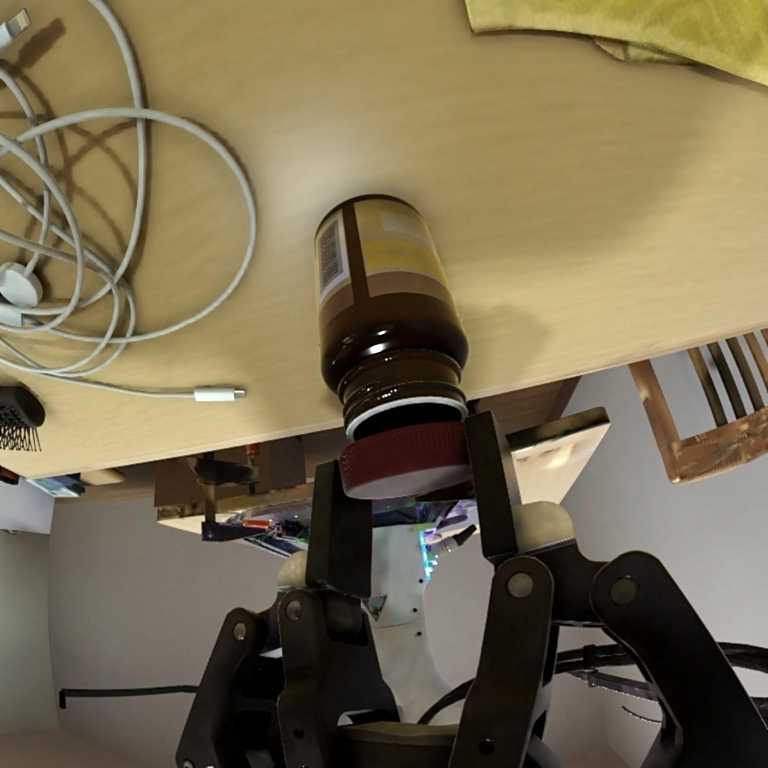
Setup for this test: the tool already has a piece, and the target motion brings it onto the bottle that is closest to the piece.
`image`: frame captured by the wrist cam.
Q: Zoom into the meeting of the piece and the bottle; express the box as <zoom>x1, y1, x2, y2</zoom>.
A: <zoom>270, 300, 480, 510</zoom>
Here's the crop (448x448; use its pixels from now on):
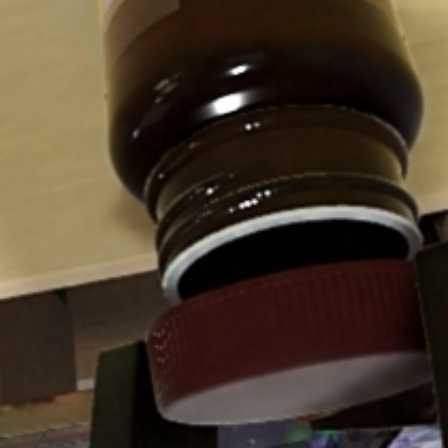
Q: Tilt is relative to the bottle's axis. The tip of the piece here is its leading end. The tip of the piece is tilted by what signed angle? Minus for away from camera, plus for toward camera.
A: +6°
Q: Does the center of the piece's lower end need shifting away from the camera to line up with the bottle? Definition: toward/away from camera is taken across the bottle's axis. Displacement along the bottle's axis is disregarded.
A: No
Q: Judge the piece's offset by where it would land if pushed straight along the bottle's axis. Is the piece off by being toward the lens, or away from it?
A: Away from the lens, 2.3 mm.
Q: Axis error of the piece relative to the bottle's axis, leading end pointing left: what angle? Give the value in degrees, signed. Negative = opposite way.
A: 0
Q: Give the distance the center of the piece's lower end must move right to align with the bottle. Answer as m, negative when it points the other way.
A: 0.0005
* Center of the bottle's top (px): (295, 275)
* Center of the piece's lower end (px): (299, 315)
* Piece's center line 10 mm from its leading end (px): (312, 387)
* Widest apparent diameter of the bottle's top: 265 px
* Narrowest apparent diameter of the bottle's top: 104 px
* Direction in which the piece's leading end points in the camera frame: [-0.16, -0.90, 0.42]
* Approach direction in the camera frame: [-0.14, -0.85, 0.50]
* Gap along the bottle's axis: 0.0047 m
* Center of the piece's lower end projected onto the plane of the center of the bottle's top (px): (292, 282)
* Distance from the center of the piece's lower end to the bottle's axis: 0.0023 m
